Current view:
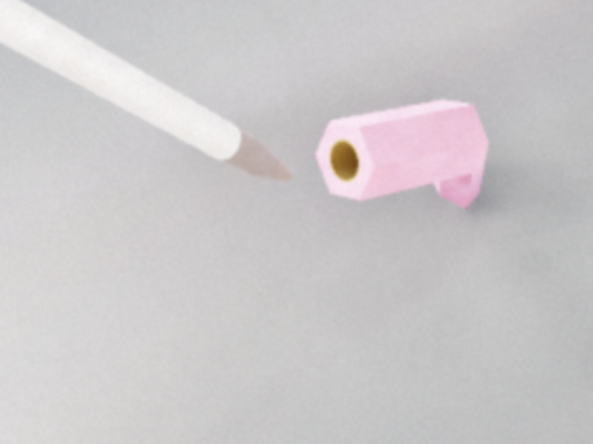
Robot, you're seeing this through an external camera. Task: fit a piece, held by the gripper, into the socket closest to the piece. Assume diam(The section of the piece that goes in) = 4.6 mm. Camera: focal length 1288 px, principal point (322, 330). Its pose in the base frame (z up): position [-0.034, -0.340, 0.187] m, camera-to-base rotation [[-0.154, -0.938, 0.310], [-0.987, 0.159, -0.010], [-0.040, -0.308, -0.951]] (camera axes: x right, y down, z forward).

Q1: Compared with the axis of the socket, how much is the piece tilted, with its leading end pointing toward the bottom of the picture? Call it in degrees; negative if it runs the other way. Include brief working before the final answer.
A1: Leading end at (289, 177)
30 mm back along its center line: (134, 90)
If it were straight, that would be at (93, 220)
The difference has a component of 116.9 px toward the top of the picture
At about 9.03 px/mm, that's 116.9 / 9.03 = 12.9 mm
Its back end leans asin(12.9 / 30) = 25° that way, so its leading end points toward the bottom of the picture
=> 25

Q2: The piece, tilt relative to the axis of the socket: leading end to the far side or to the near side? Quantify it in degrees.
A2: far side, 17°

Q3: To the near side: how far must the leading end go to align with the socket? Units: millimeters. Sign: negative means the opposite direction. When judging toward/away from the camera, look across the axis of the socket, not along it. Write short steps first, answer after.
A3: Leading end at (289, 177), socket at (344, 160)
Gap along the axis ≈ 11.5 mm
Pushed straight in, it lands at (353, 163)
Its miss has a component of 8.2 px to the near side
Scale that way ≈ 5.04 px/mm
Offset = 8.2 / 5.04 = 1.6 mm
=> -1.6

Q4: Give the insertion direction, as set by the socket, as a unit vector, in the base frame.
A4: [0.31, -0.77, -0.56]

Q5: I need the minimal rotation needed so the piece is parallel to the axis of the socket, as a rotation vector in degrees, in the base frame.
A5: [-22, -18, 12]

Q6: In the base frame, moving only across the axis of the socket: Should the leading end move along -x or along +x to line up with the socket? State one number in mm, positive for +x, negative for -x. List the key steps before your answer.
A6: Move toward the bottom of the picture ≈ -0.6 mm, along [-0.90, -0.06, -0.42]
Move to the far side ≈ 1.6 mm, along [0.29, 0.64, -0.71]
x: -0.6 × -0.9 + 1.6 × 0.29 = 1.0 mm
=> 1.0
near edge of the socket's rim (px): (357, 157)
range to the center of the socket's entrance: 17.6 cm
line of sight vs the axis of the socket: 47°
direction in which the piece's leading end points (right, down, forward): [0.55, 0.22, 0.80]
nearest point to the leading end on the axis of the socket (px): (280, 174)
